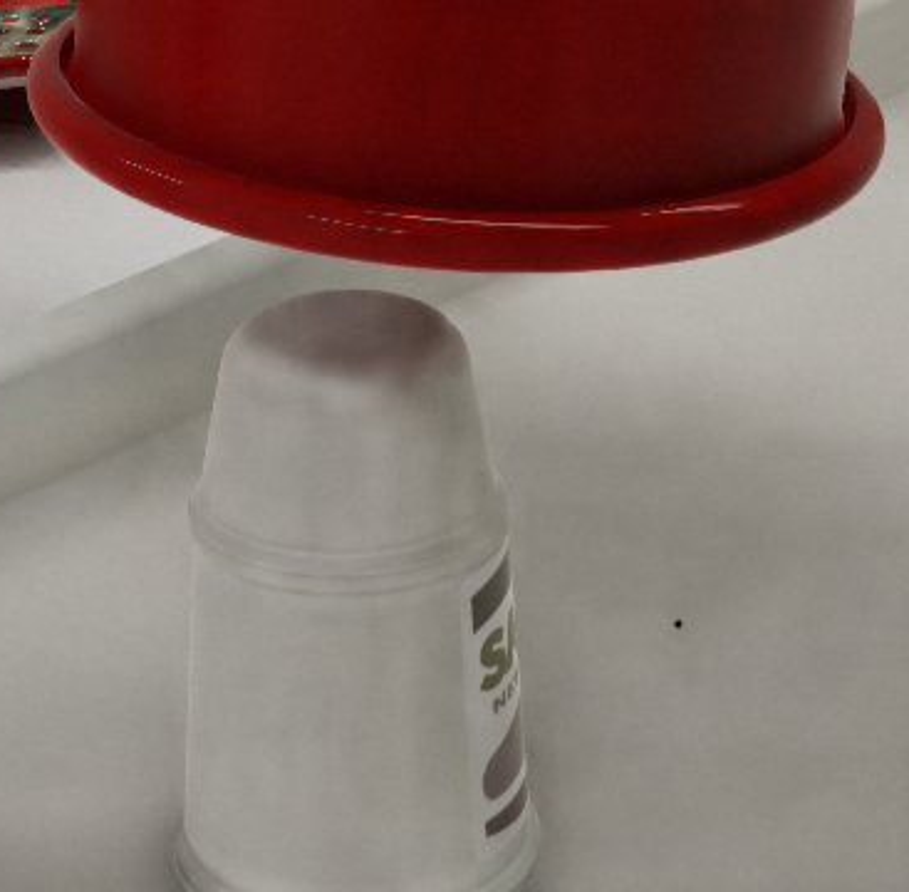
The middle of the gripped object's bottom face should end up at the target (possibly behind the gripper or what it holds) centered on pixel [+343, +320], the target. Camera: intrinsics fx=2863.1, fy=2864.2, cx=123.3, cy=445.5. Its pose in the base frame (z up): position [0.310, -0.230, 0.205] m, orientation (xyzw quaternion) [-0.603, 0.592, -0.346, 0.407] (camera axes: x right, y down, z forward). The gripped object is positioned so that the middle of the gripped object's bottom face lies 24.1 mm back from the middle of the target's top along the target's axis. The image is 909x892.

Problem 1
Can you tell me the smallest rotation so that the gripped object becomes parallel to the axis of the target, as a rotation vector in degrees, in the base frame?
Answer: [-5, 0, 0]
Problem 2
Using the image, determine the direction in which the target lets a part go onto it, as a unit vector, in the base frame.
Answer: [0.00, 0.00, -1.00]
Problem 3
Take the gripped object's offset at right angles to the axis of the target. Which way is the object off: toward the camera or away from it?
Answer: Toward the camera, 2 mm.
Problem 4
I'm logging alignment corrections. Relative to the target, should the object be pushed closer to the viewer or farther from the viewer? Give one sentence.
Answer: It should be pushed farther from the viewer.
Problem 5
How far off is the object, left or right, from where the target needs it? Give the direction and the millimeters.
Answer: 12 mm right
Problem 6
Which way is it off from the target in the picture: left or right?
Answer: Right
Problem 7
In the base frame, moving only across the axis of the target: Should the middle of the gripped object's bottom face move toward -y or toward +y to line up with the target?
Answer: +y
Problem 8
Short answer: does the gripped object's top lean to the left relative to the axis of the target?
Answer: no
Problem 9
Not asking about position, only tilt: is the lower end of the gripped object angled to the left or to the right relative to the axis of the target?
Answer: left
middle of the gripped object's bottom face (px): (447, 121)
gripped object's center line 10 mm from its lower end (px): (455, 33)
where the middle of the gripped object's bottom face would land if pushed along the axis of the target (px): (451, 325)
